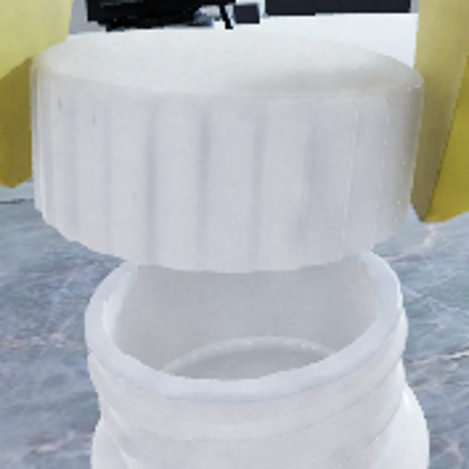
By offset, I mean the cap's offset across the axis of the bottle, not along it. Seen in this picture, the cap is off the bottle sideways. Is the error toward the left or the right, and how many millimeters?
Toward the left, 1 mm
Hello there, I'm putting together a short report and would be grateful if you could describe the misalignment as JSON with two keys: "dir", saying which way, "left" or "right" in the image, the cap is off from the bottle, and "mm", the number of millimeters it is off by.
{"dir": "left", "mm": 1}
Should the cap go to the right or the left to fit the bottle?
It should go to the right.
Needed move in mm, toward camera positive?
6 mm
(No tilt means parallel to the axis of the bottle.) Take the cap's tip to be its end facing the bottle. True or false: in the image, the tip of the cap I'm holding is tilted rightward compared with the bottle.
False
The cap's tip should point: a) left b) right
b
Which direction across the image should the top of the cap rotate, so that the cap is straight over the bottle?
Left
